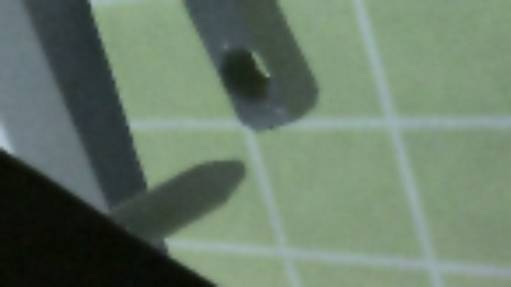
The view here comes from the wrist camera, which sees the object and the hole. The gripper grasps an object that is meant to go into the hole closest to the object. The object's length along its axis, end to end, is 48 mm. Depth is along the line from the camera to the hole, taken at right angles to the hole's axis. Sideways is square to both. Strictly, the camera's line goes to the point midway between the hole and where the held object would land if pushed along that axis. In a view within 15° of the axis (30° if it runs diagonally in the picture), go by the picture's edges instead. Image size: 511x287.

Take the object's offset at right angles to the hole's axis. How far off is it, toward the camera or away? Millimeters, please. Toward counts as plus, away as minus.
+5 mm

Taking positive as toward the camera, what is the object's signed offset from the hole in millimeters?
+5 mm

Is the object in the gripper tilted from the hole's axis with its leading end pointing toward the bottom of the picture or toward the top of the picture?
Down

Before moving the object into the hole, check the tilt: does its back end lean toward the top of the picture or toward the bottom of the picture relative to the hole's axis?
Up

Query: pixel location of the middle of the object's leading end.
(240, 167)

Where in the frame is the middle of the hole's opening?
(244, 74)

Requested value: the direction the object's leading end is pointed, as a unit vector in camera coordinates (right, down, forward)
[0.70, -0.25, 0.66]

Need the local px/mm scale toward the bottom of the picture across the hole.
8.0

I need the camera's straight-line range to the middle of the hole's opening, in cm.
14.5 cm

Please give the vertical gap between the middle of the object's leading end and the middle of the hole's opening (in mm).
14

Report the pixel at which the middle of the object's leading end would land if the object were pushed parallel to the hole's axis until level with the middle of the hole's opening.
(308, 117)

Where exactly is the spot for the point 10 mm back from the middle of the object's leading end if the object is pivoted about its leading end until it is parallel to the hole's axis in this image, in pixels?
(186, 208)

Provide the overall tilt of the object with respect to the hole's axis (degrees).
6.2
